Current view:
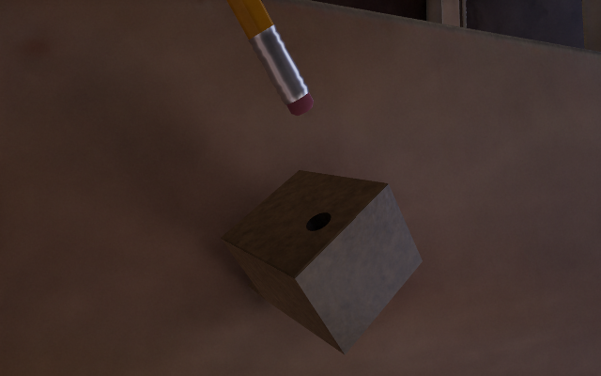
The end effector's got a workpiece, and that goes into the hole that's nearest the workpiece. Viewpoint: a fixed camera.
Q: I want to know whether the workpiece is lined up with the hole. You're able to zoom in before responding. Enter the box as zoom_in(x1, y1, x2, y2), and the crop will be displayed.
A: zoom_in(250, 0, 560, 310)
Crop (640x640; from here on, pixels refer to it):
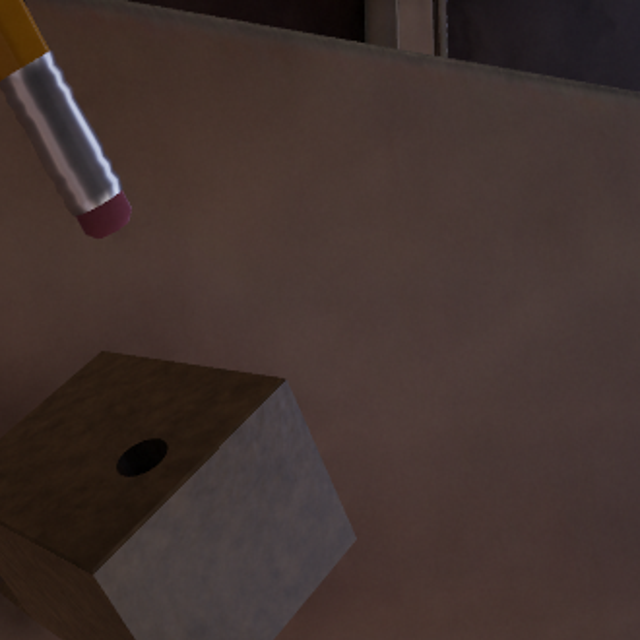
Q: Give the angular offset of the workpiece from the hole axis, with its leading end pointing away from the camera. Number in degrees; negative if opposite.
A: -6
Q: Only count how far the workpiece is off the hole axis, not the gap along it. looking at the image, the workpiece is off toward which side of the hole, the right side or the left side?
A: the right side
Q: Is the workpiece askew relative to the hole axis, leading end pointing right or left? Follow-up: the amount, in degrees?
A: 1° right
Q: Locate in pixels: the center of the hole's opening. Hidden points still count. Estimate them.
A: [141, 457]
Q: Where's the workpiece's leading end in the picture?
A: [112, 229]
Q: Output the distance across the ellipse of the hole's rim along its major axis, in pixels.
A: 57
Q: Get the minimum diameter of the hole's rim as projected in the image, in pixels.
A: 30
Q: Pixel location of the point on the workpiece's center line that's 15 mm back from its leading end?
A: [54, 121]
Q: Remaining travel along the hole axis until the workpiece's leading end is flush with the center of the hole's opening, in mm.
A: 32.9 mm
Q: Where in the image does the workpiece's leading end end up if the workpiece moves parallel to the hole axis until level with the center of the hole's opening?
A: [212, 425]
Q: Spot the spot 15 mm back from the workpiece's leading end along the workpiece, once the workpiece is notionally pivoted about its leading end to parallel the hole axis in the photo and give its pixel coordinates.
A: [57, 120]
